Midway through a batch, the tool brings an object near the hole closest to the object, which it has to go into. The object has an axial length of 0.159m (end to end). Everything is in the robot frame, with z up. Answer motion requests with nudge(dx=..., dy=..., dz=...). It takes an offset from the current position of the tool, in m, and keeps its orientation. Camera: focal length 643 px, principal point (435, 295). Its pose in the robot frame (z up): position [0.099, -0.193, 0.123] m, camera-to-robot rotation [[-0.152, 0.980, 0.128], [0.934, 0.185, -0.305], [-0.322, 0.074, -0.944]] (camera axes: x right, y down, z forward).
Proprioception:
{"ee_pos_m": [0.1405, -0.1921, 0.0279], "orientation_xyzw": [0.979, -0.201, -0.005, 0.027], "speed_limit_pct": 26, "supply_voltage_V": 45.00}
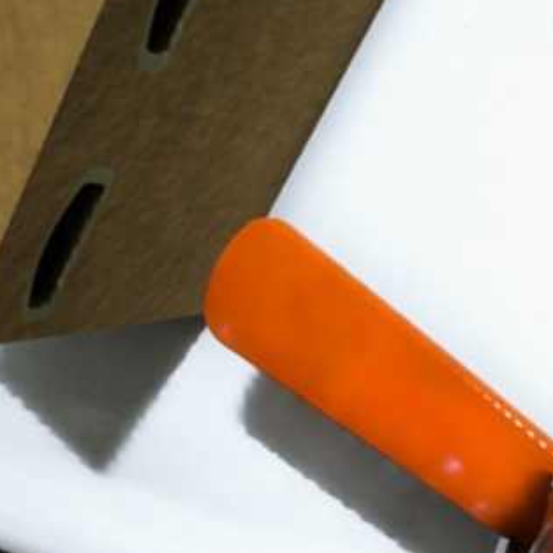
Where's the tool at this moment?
[0.1405, -0.1921, 0.0279]
